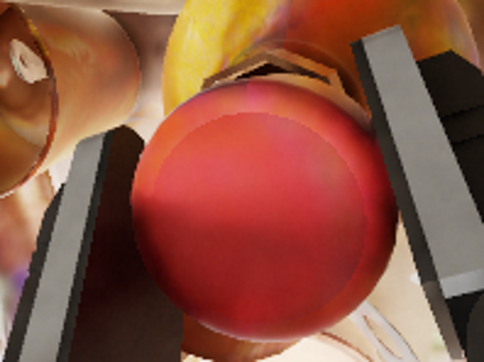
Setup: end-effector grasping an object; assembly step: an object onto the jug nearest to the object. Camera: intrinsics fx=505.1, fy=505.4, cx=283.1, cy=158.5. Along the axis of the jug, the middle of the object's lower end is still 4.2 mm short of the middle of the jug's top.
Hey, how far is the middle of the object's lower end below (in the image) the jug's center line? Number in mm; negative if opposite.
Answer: 6.0
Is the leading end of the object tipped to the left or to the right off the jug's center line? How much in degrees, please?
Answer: 1.4 degrees left
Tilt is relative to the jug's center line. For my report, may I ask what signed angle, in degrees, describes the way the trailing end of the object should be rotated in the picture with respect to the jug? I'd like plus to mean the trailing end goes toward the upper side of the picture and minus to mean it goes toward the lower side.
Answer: -2.8°
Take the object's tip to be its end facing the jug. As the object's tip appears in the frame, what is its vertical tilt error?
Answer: Tip tilted down
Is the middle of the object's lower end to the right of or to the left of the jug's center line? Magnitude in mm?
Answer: 3.7 mm right
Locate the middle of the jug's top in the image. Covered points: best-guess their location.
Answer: [267, 140]
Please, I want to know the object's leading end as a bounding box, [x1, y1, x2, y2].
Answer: [182, 73, 392, 280]
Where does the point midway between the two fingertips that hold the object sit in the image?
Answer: [258, 152]
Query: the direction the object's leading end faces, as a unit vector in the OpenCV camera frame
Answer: [0.16, -0.19, 0.97]
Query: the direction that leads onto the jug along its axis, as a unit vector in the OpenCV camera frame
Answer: [0.18, -0.24, 0.95]
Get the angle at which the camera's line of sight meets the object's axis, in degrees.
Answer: 16.4
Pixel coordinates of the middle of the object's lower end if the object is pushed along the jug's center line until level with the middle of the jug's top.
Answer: [288, 174]
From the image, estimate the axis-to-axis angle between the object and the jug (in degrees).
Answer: 3.1
